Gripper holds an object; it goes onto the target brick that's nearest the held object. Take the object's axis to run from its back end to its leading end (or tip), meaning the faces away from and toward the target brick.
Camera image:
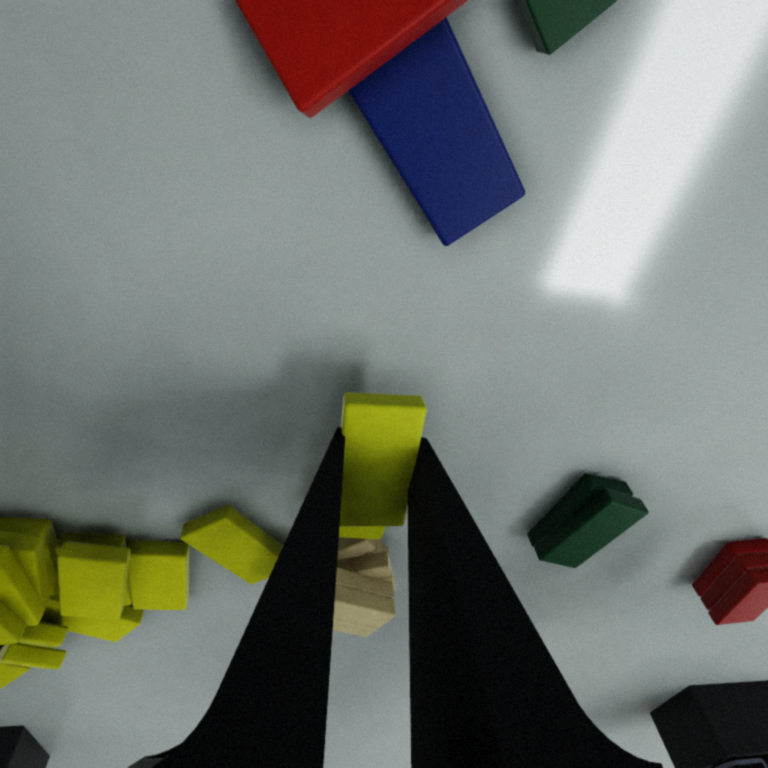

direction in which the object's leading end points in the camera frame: [-0.13, -0.49, 0.86]
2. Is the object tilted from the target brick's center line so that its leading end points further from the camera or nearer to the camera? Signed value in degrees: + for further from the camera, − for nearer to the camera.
9.5
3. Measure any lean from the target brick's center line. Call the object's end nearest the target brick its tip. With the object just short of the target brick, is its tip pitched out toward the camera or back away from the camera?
Back away from the camera
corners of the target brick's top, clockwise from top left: [348, 457], [415, 463], [381, 541], [322, 537]
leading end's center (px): [374, 456]
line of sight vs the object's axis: 38.6°
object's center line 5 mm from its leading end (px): [376, 467]
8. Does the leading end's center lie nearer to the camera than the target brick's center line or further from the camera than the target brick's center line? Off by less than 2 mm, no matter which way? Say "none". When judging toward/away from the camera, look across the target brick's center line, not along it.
nearer
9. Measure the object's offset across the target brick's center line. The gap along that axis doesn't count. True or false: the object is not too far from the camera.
True
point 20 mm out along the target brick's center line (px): [371, 557]
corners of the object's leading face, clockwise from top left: [343, 390], [422, 394], [400, 510], [331, 510]
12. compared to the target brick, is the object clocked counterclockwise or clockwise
counterclockwise
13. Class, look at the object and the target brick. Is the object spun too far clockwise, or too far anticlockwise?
anticlockwise
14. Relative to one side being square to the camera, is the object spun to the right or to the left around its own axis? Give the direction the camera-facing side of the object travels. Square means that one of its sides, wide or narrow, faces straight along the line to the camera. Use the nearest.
right
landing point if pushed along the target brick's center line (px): [372, 441]
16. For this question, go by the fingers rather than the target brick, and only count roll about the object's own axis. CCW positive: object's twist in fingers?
+6.3°
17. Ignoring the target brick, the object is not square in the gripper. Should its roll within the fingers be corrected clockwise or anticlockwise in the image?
Clockwise
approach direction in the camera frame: [-0.10, -0.63, 0.77]
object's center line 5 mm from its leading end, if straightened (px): [376, 469]
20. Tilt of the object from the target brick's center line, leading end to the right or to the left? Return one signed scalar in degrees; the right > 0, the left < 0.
-1.8
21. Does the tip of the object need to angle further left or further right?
Further right
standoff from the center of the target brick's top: 0.57 cm
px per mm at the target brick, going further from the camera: 1.8
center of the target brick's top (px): [366, 503]
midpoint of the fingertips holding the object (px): [378, 438]
